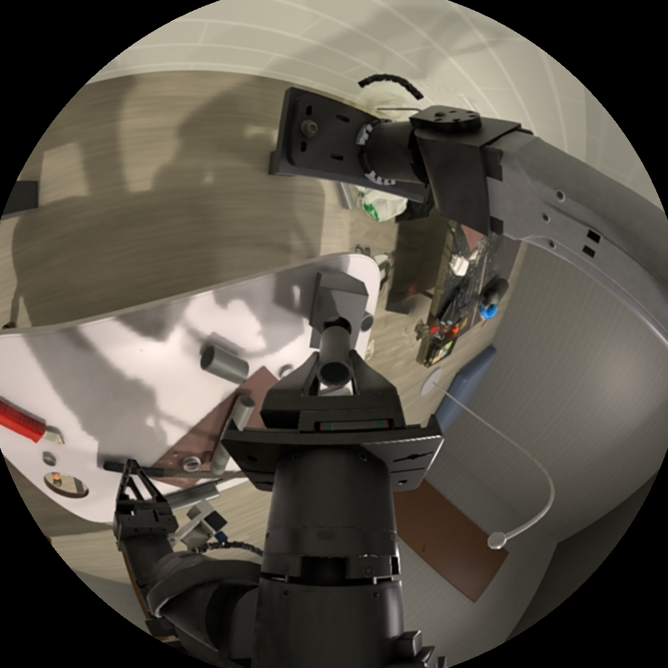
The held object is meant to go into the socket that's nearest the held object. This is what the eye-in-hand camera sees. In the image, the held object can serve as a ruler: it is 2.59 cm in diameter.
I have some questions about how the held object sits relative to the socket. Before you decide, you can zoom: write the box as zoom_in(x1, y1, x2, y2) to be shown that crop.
zoom_in(280, 290, 380, 390)
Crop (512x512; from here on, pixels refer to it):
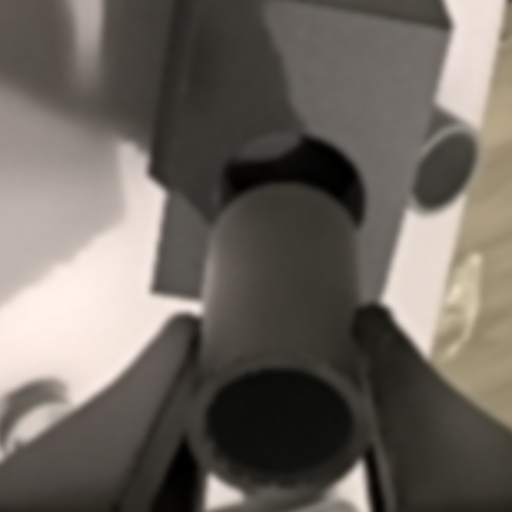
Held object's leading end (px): (285, 250)

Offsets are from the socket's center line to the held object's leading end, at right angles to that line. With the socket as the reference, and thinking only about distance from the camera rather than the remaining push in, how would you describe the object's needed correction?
Closer to the camera

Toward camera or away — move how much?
2 mm toward the camera.
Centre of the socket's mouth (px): (290, 203)
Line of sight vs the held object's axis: 29.7°

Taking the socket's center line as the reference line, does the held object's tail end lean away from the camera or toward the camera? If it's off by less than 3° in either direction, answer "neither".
neither
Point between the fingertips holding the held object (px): (282, 337)
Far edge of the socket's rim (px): (289, 269)
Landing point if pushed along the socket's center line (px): (285, 214)
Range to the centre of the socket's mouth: 22.5 cm
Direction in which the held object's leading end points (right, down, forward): [0.02, -0.48, 0.88]
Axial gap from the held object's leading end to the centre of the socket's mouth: 13 mm
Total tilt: 0.7°
